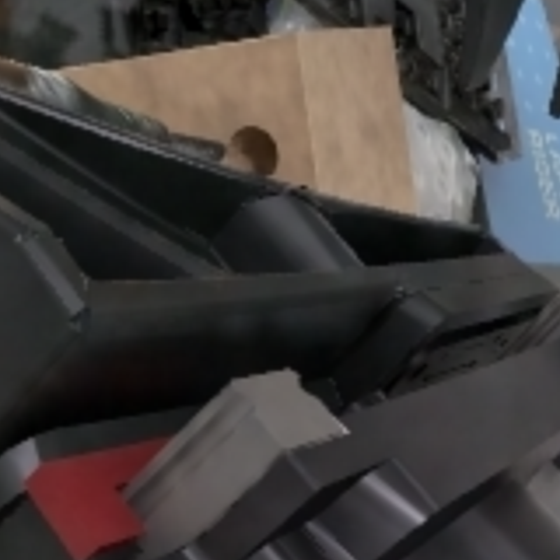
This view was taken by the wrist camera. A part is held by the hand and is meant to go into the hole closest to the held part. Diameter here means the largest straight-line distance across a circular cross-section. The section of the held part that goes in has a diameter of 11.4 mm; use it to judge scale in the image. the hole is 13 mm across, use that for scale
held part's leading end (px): (217, 151)
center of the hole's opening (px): (252, 155)
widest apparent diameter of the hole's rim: 59 px
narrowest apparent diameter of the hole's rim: 50 px
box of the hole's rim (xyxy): [227, 126, 278, 184]
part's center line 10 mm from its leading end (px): (190, 147)
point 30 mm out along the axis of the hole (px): (169, 173)
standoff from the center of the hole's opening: 12.0 mm
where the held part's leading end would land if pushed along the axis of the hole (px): (248, 145)
